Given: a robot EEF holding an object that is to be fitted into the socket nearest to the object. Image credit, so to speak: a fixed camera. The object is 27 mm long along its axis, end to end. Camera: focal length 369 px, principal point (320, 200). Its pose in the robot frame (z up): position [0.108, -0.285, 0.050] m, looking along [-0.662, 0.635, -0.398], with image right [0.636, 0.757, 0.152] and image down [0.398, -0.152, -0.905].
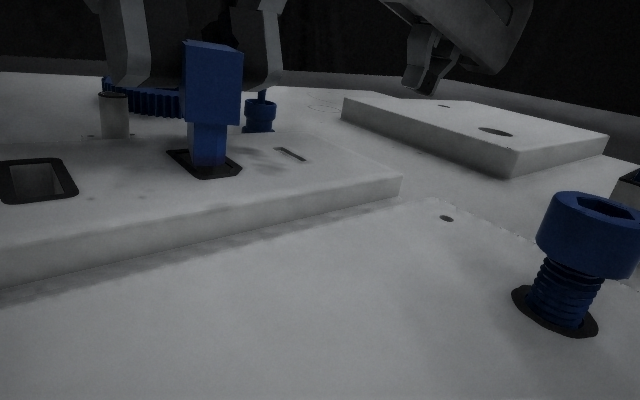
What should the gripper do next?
Shift the object 0.5 mm away from the camera. Then push it straight in.

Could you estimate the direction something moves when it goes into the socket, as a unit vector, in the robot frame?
[0.00, 0.00, -1.00]

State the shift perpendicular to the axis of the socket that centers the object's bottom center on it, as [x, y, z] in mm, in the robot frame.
[-0.4, 0.4, 0.0]

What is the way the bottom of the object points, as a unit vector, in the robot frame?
[-0.01, 0.00, -1.00]

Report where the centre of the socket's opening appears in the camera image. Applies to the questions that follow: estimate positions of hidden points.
(206, 161)

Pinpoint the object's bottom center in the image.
(205, 154)

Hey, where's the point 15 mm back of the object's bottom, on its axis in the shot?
(207, 96)

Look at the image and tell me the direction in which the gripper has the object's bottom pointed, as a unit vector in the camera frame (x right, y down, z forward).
[-0.16, 0.90, 0.40]

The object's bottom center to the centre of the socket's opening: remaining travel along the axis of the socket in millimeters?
2.2 mm

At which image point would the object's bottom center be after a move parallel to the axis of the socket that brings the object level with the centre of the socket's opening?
(205, 162)

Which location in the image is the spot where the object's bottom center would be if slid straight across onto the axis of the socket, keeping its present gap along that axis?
(206, 153)

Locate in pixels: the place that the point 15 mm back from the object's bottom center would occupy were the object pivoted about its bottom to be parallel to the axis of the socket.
(207, 96)
